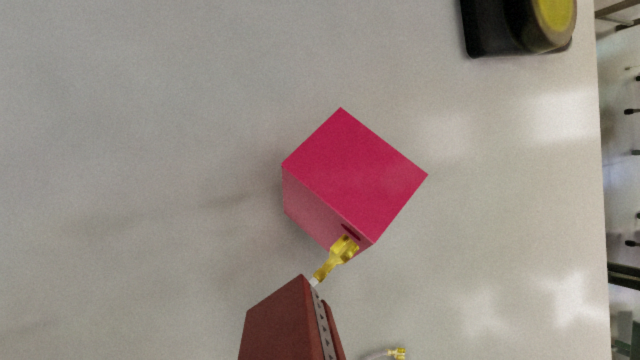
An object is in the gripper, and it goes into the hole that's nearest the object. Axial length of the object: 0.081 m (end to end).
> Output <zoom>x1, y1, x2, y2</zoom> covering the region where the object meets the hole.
<zoom>300, 210, 400, 310</zoom>
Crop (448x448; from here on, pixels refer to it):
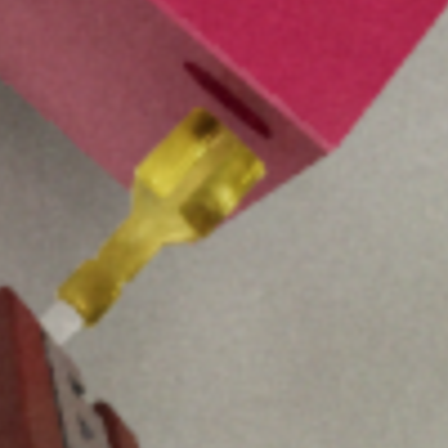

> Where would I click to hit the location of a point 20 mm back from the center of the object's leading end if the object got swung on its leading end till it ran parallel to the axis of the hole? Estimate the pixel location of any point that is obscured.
(61,345)

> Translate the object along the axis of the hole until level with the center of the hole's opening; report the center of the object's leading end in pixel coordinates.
(248,117)

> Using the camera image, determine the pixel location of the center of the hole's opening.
(228,99)

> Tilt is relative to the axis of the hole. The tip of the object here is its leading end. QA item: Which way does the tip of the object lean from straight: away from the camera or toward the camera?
The tip leans 9° away from the camera.

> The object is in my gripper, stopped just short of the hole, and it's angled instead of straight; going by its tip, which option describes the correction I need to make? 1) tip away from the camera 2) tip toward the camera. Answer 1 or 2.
2

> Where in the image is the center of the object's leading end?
(234,133)

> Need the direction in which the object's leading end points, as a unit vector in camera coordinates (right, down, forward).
[0.64, -0.60, 0.48]

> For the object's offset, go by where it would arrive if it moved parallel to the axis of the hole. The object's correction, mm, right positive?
-2.0 mm

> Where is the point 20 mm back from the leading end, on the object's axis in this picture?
(63,336)
